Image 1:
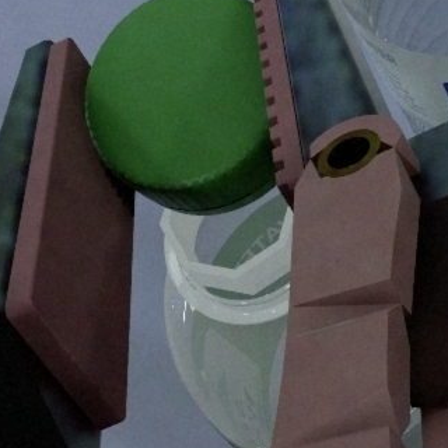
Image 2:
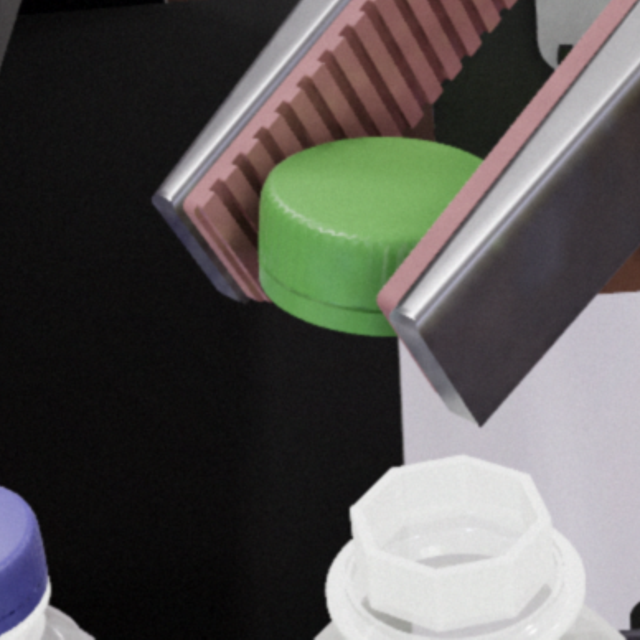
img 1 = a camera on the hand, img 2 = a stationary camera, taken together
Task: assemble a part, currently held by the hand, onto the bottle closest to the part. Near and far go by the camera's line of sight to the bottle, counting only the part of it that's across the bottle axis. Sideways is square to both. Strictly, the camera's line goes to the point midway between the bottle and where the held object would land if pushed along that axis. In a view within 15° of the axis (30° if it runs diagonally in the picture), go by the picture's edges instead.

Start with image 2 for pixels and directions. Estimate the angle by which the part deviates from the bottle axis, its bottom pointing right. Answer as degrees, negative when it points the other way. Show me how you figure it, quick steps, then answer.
Bottom at (385, 275)
10 mm back along its center line: (388, 196)
If it were straight, that would be at (378, 199)
The difference has a component of 9.9 px right
At about 8.88 px/mm, that's 9.9 / 8.88 = 1.1 mm
Its top leans asin(1.1 / 10) = 6° that way, so its bottom points left
Final answer: -6
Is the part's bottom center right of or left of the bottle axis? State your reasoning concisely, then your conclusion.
Bottom at (385, 275), bottle at (449, 513)
Gap along the axis ≈ 29.0 mm
Pushed straight on, it lands at (403, 481)
Its miss has a component of 42.4 px left
Scale that way ≈ 8.36 px/mm
Offset = 42.4 / 8.36 = 5.1 mm
Final answer: left
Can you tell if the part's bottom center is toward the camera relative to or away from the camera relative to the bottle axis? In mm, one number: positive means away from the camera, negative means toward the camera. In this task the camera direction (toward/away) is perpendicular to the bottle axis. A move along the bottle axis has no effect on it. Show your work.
Image 2: bottom at (385, 275), bottle at (449, 513)
Image 1: bottom at (213, 112), bottle at (229, 207)
Let g be the gap along the axis, d the offset away from image 2's camera, and s the offset to the right in image 2
s ≈ -5.1 mm
In image 2 it looks 27.6 mm out along the axis: 0.8 g + 0.6 d + 0.01 s = 27.6
In image 1 it looks 10.8 mm out along the axis: 0.51 g - 0.8 d - 0.32 s = 10.8
Solving: g = 29.2 mm, d = 7.2 mm
Final answer: 7.2
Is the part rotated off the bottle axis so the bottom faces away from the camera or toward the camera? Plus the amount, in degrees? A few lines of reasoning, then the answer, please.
If it were straight, the part would be seen about 60° from end-on
It's seen about 63° from end-on
Its top leans 63 - 60 = 3° away from the camera, so its bottom points toward the camera
Final answer: 3° toward
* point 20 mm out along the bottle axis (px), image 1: (179, 155)
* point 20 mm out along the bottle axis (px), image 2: (438, 372)
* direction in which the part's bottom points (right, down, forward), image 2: [-0.01, 0.90, 0.44]
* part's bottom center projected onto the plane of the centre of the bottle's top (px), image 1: (281, 192)
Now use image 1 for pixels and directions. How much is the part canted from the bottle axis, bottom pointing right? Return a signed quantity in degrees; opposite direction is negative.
5
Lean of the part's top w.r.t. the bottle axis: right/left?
left
